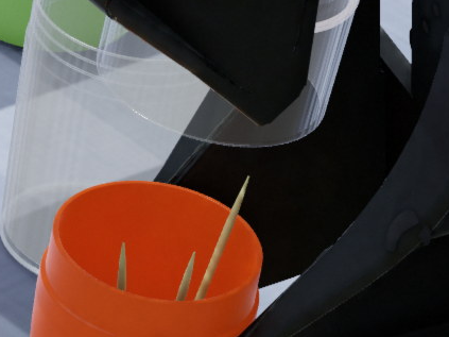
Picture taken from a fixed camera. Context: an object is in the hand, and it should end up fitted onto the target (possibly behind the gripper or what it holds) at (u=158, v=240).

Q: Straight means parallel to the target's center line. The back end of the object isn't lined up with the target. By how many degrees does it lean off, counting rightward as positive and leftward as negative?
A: +3°
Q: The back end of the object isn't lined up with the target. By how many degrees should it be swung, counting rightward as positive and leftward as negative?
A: -3°
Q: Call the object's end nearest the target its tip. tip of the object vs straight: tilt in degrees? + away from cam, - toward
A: -2°
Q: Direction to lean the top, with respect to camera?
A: Toward the camera.
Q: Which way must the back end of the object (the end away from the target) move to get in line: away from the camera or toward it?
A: Toward it
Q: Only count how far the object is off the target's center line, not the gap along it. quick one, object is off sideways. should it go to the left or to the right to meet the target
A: to the left
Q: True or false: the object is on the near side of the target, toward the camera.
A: False
